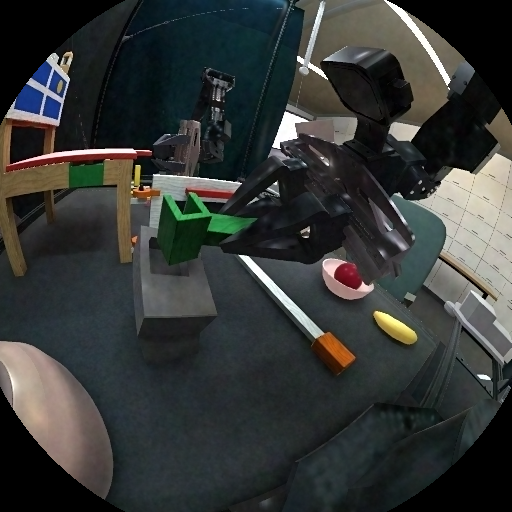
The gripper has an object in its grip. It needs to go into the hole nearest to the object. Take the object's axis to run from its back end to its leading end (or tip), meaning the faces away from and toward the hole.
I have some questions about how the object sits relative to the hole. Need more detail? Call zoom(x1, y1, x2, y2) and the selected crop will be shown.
zoom(110, 190, 240, 320)
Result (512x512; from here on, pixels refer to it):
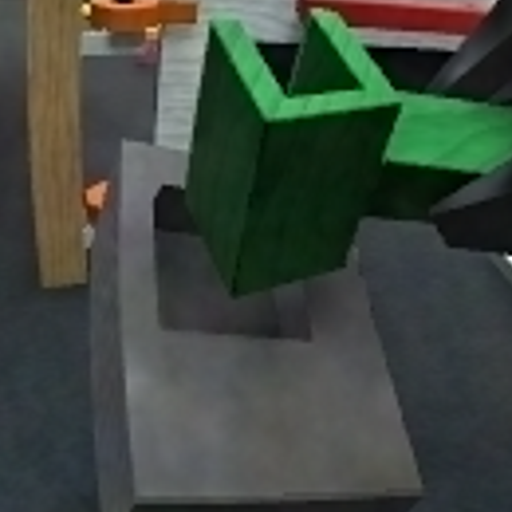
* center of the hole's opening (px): [228, 259]

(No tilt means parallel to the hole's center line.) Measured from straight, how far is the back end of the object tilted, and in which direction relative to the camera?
5°, toward the camera

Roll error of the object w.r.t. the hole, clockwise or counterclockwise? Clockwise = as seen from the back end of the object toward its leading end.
counterclockwise

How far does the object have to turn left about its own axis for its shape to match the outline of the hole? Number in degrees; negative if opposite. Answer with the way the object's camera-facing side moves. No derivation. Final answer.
+16
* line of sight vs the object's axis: 43°
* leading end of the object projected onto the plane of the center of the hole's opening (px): [252, 241]
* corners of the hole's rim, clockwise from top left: [152, 182], [286, 204], [314, 341], [159, 329]
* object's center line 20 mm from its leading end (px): [276, 148]

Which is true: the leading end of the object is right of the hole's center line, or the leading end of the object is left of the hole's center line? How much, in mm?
2.7 mm right

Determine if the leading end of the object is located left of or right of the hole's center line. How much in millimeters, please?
2.7 mm right
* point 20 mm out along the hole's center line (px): [264, 184]
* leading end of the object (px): [259, 228]

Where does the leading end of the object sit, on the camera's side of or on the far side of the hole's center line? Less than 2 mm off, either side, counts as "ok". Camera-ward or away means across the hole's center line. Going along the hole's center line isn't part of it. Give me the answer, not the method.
far side

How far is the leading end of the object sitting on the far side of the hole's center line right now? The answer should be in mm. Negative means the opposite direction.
+7.2
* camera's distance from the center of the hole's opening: 14.8 cm
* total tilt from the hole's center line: 11°
